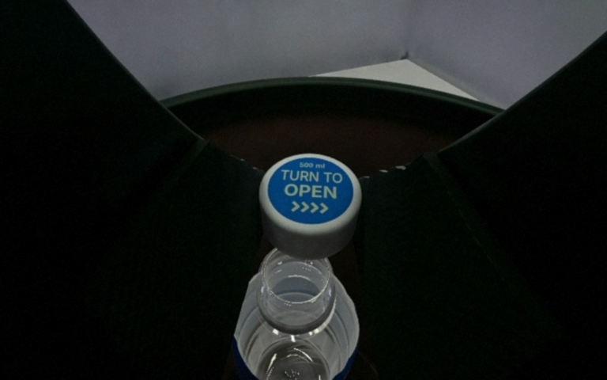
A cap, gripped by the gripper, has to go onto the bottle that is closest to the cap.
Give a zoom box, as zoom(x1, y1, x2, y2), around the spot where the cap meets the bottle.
zoom(170, 130, 370, 330)
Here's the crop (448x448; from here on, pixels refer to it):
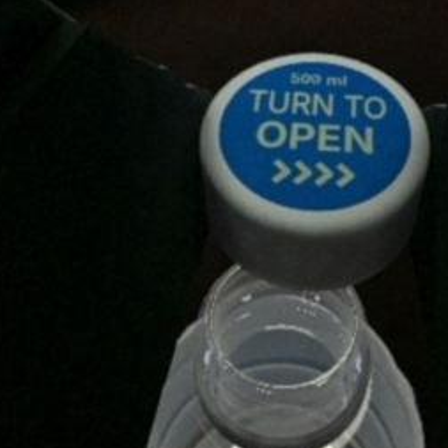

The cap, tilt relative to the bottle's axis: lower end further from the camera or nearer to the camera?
Further

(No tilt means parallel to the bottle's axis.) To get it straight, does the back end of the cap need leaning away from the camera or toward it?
Away from the camera

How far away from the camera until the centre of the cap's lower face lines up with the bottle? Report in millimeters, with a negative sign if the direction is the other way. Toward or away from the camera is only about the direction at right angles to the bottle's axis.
-10

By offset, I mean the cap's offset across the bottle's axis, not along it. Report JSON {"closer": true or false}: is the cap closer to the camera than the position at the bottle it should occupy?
{"closer": false}

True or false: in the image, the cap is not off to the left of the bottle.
True

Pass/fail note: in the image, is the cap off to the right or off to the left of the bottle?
Off to the right
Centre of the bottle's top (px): (284, 314)
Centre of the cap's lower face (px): (311, 193)
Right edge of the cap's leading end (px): (417, 198)
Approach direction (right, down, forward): [-0.03, 0.70, 0.72]
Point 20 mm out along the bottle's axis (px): (286, 240)
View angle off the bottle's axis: 28 deg
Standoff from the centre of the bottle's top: 17 mm
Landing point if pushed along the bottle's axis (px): (306, 259)
